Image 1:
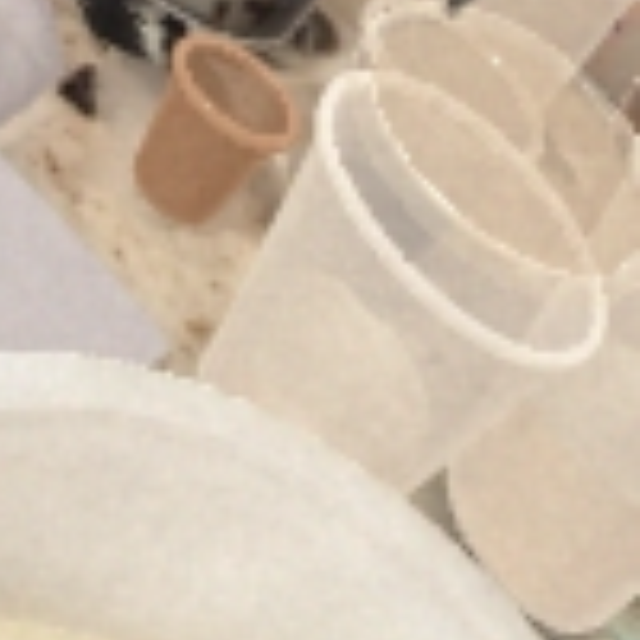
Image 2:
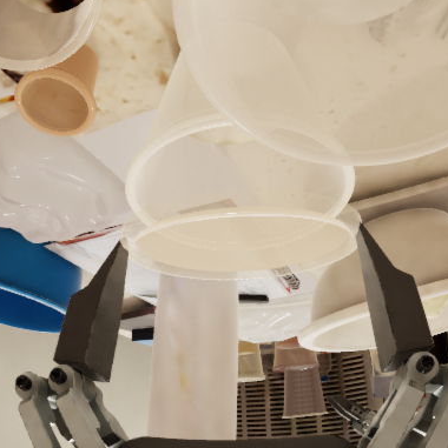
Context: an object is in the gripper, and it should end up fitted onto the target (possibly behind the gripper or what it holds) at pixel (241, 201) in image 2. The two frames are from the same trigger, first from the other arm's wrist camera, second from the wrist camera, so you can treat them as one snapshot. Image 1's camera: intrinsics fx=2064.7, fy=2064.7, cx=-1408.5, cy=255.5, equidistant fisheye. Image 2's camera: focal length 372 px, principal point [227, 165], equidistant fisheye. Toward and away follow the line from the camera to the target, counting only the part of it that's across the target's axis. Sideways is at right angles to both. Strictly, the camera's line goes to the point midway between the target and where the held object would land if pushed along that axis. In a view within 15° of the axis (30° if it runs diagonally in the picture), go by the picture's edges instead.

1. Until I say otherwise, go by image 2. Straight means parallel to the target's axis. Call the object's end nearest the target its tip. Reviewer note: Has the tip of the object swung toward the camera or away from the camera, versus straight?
The tip has swung 9° toward the camera.
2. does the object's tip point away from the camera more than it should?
no
